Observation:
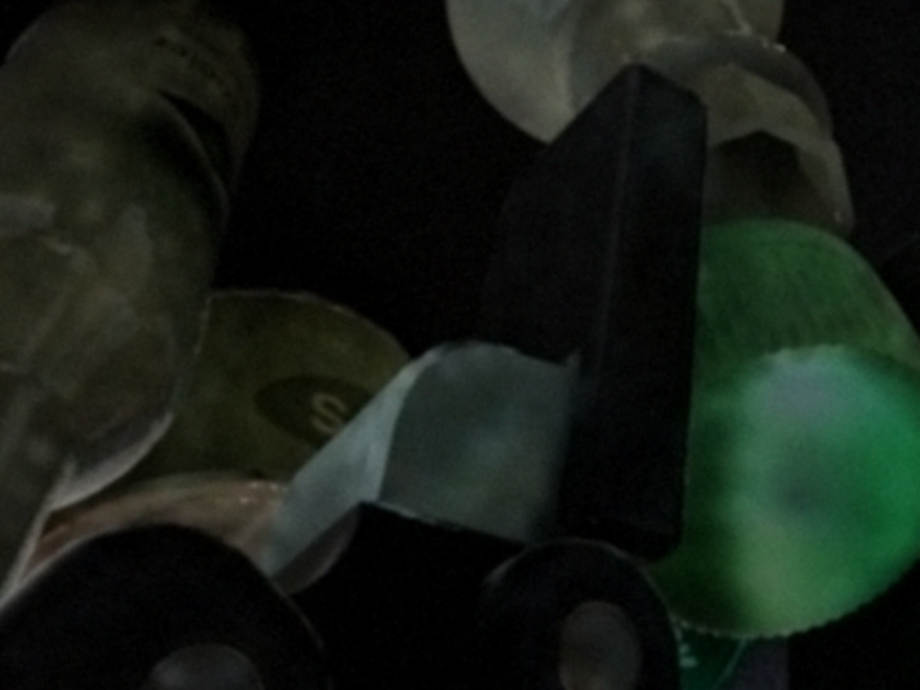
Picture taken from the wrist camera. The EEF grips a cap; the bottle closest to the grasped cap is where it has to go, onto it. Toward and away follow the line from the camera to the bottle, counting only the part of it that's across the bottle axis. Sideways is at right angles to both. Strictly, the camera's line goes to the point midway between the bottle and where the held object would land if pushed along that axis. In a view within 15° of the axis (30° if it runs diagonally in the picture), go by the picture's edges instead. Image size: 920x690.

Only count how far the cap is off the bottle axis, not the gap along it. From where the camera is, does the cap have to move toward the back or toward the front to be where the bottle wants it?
front

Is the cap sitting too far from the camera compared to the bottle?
Yes

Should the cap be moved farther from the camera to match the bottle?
No

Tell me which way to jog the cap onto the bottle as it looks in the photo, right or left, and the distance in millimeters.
Right, 6 millimeters

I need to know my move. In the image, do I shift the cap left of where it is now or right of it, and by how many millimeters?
Right of it, 6 mm
